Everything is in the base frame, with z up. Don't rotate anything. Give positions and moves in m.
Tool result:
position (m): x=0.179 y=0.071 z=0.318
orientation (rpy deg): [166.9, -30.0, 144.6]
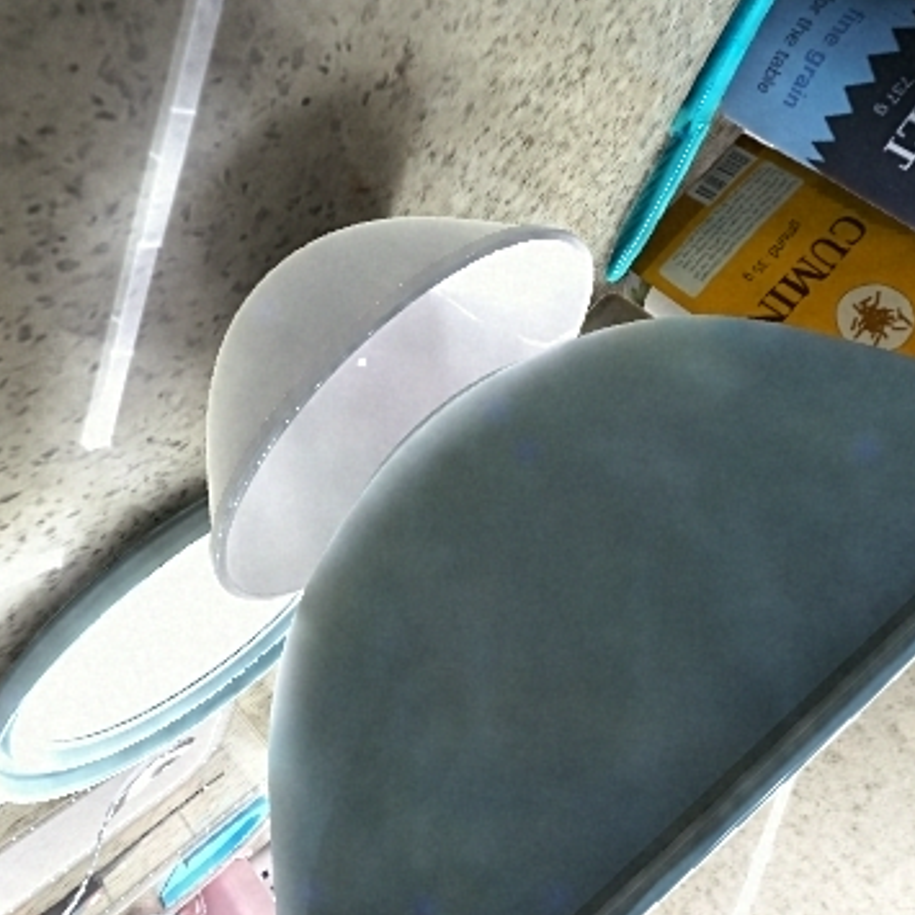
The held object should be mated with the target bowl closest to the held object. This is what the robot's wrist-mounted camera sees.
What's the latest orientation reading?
[166.9, -30.0, 144.6]
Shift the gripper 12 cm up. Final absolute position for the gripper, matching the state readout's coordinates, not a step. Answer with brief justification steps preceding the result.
Now at x=0.179 y=0.071 z=0.318
Move by x=0.000 y=0.000 z=0.120
x: 0.179 + 0.000 = 0.179
y: 0.071 + 0.000 = 0.071
z: 0.318 + 0.120 = 0.438
Final answer: x=0.179 y=0.071 z=0.438
